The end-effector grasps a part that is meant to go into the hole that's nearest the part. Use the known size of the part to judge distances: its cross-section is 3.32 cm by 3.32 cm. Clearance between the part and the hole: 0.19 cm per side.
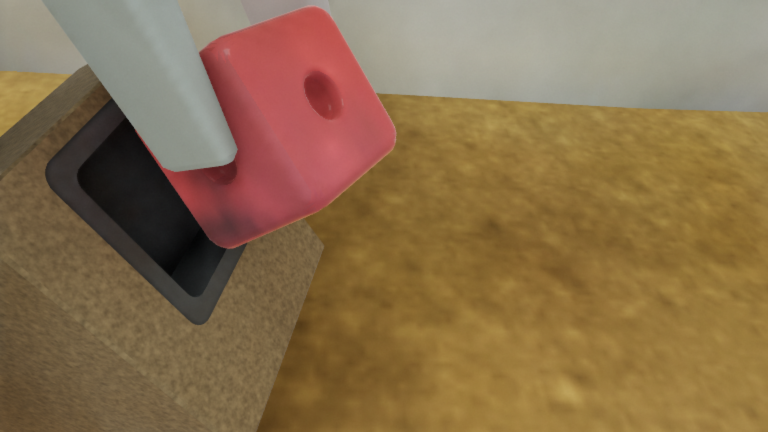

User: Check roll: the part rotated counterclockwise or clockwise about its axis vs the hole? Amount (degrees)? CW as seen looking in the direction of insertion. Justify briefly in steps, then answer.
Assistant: Across its leading end, its midline runs from x=181, y=91 to x=264, y=218
Matched to the hole, that would run from x=166, y=102 to x=275, y=206
So it's rolled about 18° clockwise
Answer: Clockwise, 18 degrees
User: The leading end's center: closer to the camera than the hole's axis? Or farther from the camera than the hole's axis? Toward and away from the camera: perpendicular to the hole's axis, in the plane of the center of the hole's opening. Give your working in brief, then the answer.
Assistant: Leading end at x=224, y=157, hole at x=179, y=187
Gap along the axis ≈ 11.7 mm
Pushed straight in, it lands at x=185, y=171
Its miss has a component of 11.8 px farther from the camera
Scale that way ≈ 3.17 px/mm
Offset = 11.8 / 3.17 = 3.7 mm
Answer: Farther
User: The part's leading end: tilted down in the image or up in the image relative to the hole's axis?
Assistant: Down
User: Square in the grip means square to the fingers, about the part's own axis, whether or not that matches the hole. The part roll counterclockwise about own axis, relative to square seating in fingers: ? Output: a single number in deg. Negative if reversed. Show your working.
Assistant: Across its leading end, its midline runs from x=181, y=91 to x=264, y=218
Square in the fingers, that would run from x=179, y=92 to x=266, y=217
So it's rolled about 2° clockwise
Answer: -2
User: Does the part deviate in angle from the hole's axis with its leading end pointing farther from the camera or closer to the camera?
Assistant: Farther
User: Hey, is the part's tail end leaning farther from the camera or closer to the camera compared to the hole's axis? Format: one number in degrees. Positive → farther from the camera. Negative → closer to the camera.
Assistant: -11
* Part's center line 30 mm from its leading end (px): x=314, y=101
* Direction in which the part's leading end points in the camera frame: [-0.73, 0.28, 0.62]
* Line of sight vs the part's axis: 40 degrees
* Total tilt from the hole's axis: 13 degrees
